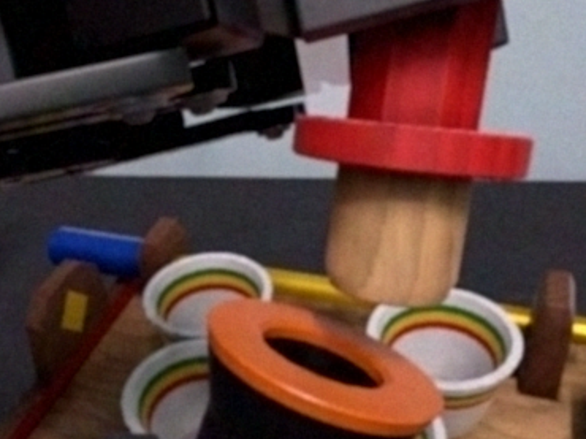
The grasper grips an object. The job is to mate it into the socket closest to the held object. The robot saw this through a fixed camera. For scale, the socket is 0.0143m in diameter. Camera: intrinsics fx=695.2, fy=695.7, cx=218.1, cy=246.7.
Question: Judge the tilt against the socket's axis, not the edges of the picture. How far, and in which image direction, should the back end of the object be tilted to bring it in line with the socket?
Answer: 13.1° to the right

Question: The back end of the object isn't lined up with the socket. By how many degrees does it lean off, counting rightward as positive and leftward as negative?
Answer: -13.1°

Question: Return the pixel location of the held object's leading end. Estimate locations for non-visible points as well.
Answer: (386, 291)

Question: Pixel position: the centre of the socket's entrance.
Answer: (324, 351)

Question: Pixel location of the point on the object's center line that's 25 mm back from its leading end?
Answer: (420, 55)

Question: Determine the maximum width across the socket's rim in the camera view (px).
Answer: 134 px

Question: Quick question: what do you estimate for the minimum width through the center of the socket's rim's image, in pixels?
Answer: 43 px

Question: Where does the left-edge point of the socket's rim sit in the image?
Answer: (263, 325)

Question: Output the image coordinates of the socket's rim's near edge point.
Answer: (314, 372)

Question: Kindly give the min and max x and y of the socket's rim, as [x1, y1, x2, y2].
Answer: [263, 321, 388, 385]

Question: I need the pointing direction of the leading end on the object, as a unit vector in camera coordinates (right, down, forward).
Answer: [-0.09, 0.97, 0.21]

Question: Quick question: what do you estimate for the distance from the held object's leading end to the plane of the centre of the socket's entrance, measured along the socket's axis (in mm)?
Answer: 8.9 mm

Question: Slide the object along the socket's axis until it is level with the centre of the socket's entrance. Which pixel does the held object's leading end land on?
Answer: (357, 363)
